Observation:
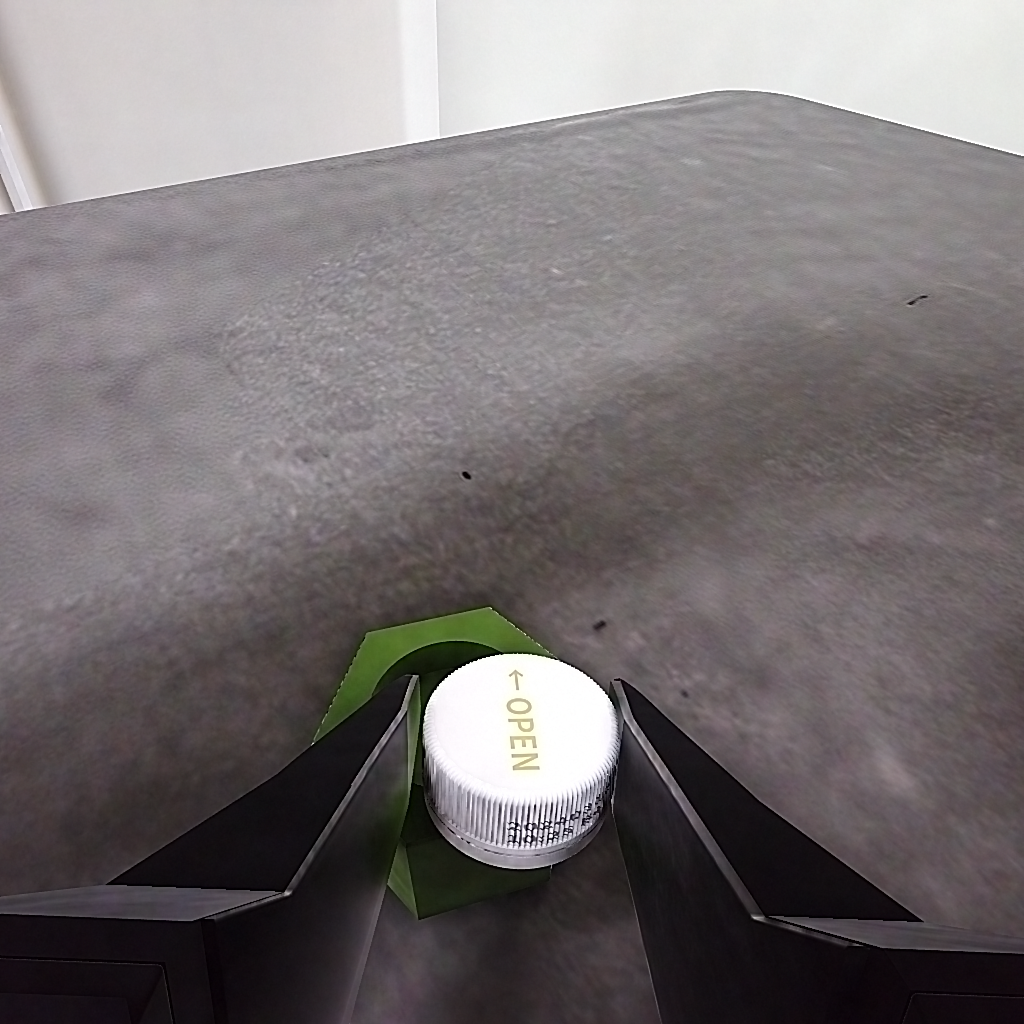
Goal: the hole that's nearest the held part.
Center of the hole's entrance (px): (453,708)
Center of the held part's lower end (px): (516,783)
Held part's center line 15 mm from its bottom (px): (522,717)
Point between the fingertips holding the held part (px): (519,700)
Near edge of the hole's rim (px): (451,789)
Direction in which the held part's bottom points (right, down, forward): [-0.06, 0.86, 0.51]
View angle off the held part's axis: 39.0°
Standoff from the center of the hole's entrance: 5.7 mm
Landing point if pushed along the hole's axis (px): (515,800)
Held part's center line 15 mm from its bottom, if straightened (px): (519,733)
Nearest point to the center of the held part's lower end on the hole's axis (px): (452,690)
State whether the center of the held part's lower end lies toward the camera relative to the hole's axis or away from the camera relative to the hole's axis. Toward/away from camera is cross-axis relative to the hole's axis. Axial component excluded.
Toward
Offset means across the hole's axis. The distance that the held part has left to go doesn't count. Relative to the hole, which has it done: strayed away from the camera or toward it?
toward
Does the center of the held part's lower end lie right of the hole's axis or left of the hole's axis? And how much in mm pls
Right, 10.7 mm
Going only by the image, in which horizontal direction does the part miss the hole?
Rightward
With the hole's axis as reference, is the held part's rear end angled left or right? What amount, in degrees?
Right, 2.6°
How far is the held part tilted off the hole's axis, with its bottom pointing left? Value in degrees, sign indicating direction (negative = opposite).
2.6
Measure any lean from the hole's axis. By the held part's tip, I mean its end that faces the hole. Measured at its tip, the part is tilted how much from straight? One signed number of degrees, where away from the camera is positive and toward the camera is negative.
-11.3°
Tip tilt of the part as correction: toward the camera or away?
As correction, the tip should be tilted 11.3° away from the camera.
